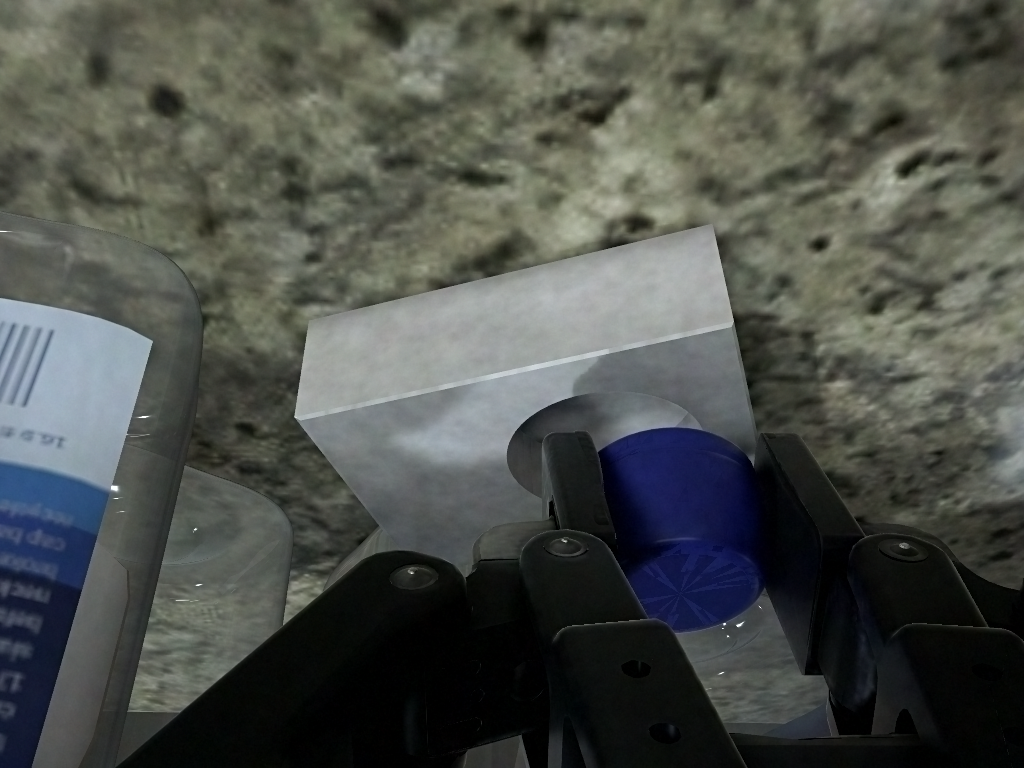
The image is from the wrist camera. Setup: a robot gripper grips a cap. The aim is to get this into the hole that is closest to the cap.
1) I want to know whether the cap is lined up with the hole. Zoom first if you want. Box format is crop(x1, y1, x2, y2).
crop(414, 150, 1024, 760)
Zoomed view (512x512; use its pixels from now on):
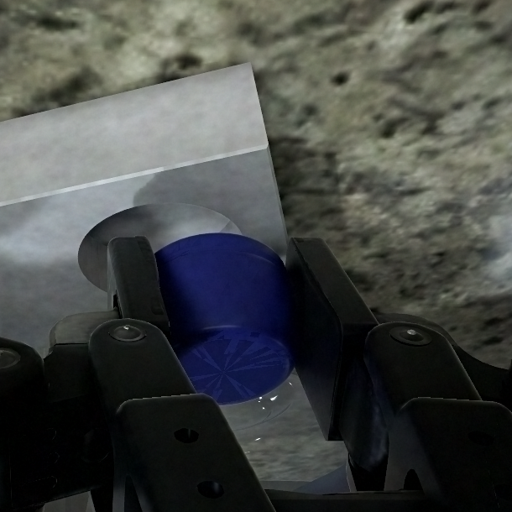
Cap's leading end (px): (209, 278)
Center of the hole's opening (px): (161, 255)
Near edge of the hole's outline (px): (153, 203)
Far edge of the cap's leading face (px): (213, 320)
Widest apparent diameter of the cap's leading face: 150 px
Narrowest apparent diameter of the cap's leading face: 92 px
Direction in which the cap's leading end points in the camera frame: [-0.01, -0.72, 0.69]
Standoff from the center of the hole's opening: 11 mm
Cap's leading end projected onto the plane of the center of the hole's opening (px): (203, 234)

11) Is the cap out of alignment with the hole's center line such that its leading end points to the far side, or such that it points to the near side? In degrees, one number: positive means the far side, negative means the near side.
4

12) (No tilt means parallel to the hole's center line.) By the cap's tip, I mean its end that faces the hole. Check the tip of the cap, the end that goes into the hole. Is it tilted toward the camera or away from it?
Away from it

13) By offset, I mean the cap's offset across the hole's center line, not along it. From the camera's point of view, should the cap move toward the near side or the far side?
Toward the far side.

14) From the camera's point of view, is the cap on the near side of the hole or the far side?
The near side.
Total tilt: 4°
